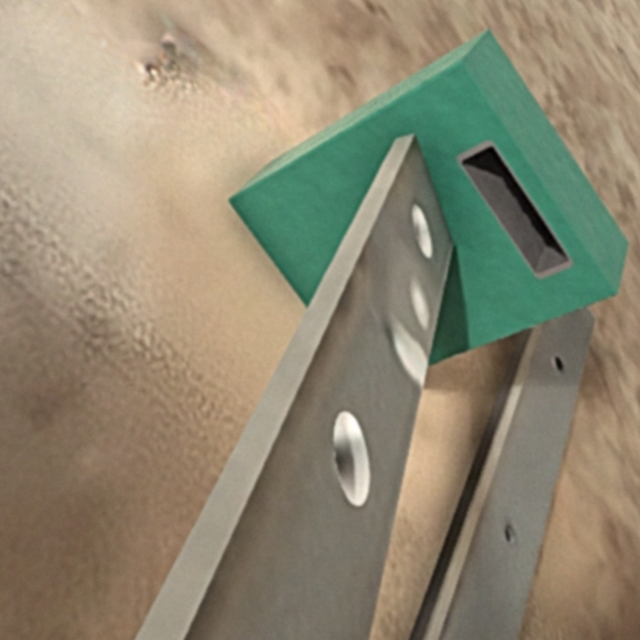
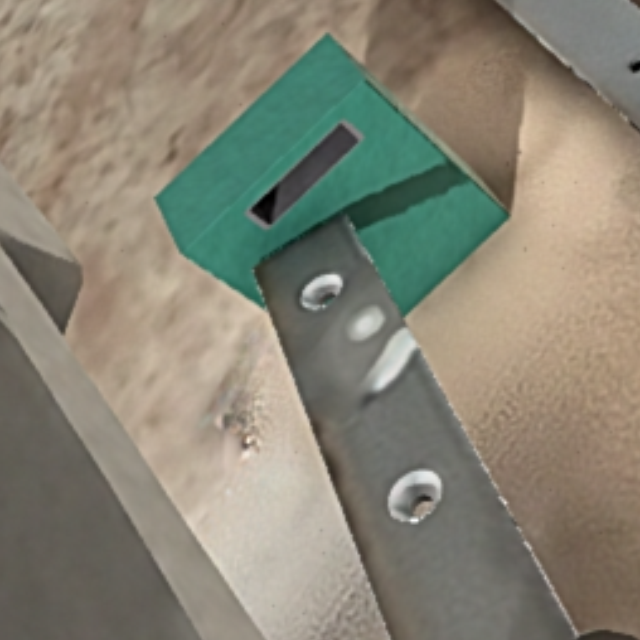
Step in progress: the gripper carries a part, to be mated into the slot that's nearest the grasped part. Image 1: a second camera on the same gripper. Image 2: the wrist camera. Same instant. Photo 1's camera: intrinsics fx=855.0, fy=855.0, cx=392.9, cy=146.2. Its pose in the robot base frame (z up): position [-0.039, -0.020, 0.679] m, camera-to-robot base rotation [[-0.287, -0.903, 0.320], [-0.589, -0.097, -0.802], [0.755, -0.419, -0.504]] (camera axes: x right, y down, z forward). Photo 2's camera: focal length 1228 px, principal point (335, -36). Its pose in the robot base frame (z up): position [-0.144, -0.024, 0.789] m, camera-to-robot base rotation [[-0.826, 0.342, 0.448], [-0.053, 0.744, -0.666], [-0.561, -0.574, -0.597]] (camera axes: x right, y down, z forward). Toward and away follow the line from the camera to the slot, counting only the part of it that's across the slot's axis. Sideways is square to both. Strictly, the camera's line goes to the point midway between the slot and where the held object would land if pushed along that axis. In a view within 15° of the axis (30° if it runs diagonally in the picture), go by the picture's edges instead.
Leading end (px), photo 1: (425, 191)
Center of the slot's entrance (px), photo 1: (515, 211)
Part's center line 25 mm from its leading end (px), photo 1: (407, 243)
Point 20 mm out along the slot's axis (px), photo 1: (488, 266)
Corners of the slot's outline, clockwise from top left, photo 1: (459, 161), (492, 144), (570, 260), (536, 274)
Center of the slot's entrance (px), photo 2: (304, 175)
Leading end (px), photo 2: (302, 246)
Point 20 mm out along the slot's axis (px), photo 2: (342, 232)
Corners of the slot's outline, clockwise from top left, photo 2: (248, 210), (340, 122), (360, 140), (269, 226)
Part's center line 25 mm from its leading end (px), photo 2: (330, 309)
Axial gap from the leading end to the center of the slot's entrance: 2.6 mm
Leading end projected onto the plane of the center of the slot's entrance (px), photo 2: (297, 239)
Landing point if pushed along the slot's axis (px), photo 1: (429, 185)
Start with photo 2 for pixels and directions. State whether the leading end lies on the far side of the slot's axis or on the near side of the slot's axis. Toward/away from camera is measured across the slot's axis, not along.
Far side
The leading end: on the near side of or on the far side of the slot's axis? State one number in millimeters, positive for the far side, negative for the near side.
15.0
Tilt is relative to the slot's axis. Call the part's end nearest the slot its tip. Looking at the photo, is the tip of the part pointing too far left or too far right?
It's pointing too far right.
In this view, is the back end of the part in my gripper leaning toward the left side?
Yes
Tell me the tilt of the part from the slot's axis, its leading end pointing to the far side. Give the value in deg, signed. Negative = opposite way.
13
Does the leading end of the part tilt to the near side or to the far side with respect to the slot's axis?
Far side
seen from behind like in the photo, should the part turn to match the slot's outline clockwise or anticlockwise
anticlockwise
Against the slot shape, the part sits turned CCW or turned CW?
CW
